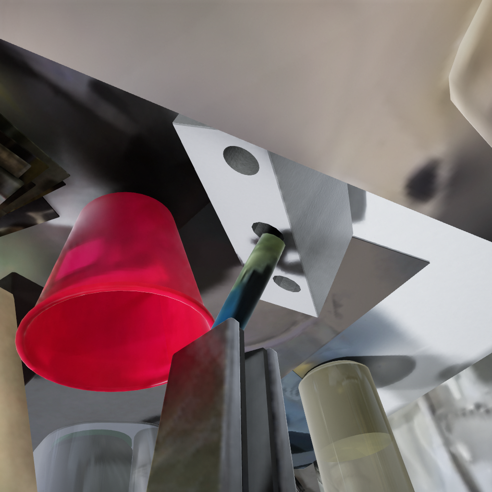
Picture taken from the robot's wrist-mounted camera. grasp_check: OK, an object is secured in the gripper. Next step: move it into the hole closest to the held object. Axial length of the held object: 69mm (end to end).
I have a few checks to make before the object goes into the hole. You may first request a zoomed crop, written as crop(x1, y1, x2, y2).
crop(200, 180, 350, 330)
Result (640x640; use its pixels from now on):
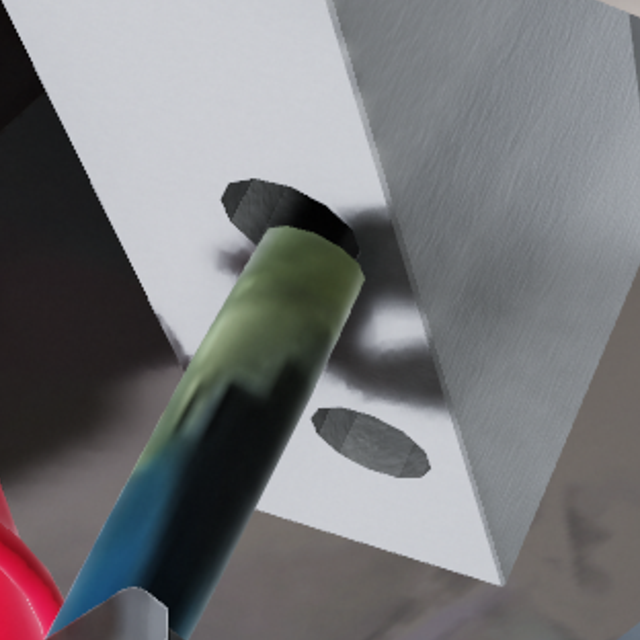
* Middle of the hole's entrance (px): [289, 226]
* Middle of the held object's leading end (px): [313, 257]
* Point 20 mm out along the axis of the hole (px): [190, 415]
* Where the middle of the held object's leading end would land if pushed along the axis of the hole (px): [320, 244]
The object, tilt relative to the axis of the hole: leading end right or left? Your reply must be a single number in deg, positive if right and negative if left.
0
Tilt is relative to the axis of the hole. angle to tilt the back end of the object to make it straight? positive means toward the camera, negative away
+3°
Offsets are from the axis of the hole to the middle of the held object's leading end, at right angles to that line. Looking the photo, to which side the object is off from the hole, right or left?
Right
